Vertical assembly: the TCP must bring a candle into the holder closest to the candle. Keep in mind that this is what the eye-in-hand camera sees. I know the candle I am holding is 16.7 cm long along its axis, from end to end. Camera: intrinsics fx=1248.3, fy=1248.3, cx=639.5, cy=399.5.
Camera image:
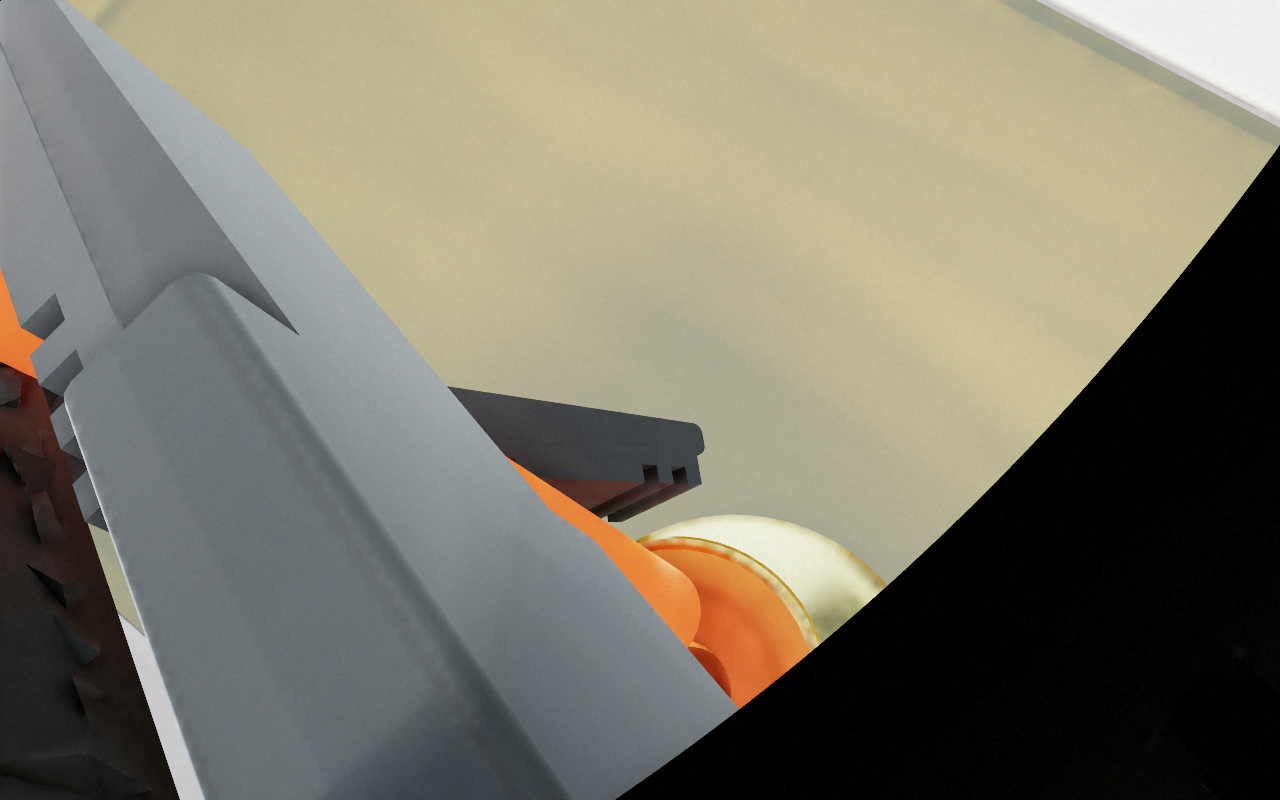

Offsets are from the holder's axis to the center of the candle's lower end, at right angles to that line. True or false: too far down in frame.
False
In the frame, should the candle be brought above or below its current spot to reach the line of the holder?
Below
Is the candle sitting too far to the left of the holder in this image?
Yes
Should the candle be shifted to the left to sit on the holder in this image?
No
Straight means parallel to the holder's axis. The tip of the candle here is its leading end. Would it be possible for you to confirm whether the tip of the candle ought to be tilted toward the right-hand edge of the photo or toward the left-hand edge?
It ought to be tilted toward the left-hand edge.
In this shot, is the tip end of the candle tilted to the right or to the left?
It's tilted to the right.
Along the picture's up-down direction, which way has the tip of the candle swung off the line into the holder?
Downward
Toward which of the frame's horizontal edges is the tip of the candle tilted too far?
Toward the bottom edge
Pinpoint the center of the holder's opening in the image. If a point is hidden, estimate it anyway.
(671, 691)
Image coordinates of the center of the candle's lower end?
(656, 617)
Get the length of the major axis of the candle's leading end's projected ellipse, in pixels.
105
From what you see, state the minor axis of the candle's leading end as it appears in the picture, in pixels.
91
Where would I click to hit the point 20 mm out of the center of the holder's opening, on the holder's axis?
(640, 678)
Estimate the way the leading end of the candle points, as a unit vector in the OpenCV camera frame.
[0.43, 0.38, 0.82]
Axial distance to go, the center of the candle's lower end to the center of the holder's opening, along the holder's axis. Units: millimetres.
Hard to tell from nearly end-on: roughly 0 to 5 mm. A side view would settle it.
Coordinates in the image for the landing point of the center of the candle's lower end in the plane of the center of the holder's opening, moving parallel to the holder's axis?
(659, 619)
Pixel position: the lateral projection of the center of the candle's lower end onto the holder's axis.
(668, 690)
